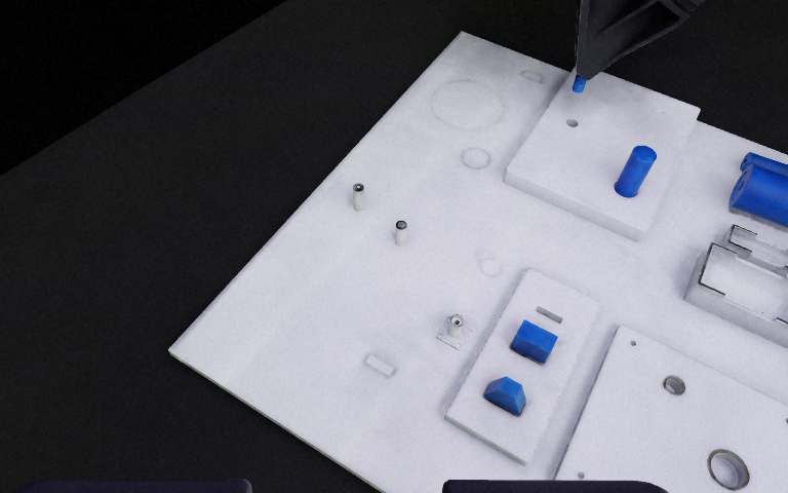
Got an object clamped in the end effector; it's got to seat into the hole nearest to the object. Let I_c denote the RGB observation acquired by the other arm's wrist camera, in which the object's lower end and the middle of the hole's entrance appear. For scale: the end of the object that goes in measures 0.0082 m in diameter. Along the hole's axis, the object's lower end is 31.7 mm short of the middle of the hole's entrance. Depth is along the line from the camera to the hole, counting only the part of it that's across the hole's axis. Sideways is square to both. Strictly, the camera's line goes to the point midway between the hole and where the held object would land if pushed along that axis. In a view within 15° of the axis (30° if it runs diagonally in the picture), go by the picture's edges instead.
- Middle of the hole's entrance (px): (572,122)
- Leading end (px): (577,89)
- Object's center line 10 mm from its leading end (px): (580,78)
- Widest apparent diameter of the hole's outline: 12 px
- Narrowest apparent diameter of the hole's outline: 8 px
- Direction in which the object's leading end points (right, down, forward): [0.00, 0.60, 0.80]
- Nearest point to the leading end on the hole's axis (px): (584,90)
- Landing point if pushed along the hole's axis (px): (565,122)

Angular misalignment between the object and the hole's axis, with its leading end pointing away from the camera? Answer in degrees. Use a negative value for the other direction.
0
